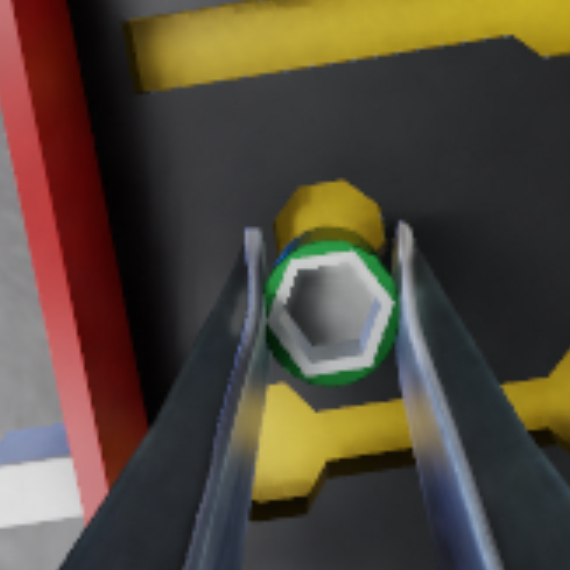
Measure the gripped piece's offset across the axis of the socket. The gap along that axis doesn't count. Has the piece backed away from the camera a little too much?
Yes
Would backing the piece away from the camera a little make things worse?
Yes
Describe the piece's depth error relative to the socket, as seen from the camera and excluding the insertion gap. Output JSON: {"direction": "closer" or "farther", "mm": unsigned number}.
{"direction": "farther", "mm": 4}
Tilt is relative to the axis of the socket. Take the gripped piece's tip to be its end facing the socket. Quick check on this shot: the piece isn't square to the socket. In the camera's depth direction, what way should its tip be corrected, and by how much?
Toward the camera, 13°
